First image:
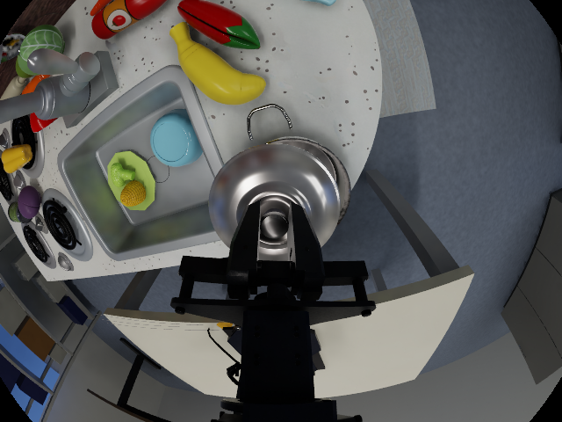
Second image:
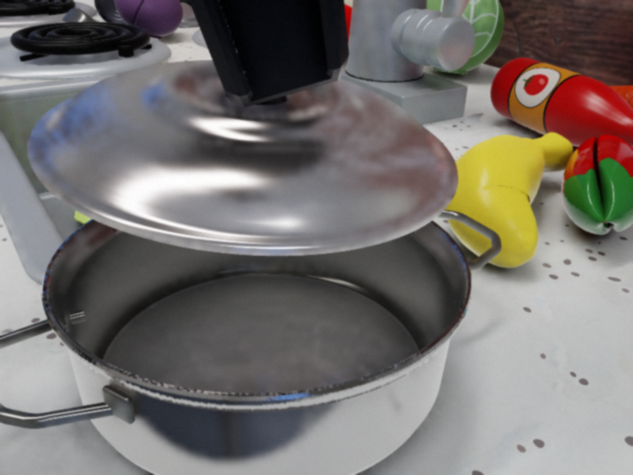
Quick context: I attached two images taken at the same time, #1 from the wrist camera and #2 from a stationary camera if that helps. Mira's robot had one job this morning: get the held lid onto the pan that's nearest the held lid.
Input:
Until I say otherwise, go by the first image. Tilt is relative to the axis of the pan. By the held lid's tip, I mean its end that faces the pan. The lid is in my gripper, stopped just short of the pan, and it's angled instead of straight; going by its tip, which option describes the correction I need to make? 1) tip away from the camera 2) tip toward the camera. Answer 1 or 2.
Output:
2

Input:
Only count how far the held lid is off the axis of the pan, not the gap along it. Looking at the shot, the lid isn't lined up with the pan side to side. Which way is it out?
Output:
Left

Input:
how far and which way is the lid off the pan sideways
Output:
13 mm left

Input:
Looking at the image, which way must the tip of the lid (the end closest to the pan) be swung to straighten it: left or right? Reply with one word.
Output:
right

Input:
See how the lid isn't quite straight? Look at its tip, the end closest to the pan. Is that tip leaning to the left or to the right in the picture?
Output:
Left

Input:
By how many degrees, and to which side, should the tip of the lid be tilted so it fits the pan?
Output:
4° to the right
